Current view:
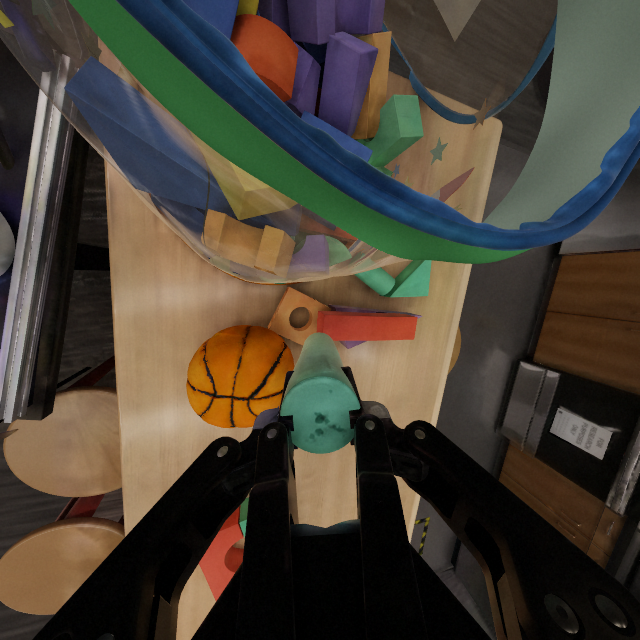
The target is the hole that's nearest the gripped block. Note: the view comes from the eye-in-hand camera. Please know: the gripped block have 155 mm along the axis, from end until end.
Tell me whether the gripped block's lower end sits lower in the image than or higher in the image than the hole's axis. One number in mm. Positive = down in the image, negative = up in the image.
17
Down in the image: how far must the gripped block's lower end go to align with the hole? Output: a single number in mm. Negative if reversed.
-17
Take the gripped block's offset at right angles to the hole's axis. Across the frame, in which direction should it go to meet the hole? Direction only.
left
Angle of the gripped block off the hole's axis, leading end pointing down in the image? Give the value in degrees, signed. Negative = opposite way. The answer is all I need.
7
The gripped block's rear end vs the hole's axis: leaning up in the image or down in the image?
Up
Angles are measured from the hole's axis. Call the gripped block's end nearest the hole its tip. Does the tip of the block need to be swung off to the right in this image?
No.
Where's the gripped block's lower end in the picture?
(319,347)
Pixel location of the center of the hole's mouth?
(301,319)
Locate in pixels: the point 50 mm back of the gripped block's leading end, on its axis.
(319,358)
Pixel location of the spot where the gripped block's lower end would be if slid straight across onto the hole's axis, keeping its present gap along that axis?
(316,334)
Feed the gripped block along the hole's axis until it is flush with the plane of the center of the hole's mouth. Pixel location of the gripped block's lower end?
(303,329)
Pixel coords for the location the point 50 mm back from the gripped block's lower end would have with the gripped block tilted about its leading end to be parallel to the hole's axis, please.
(332,364)
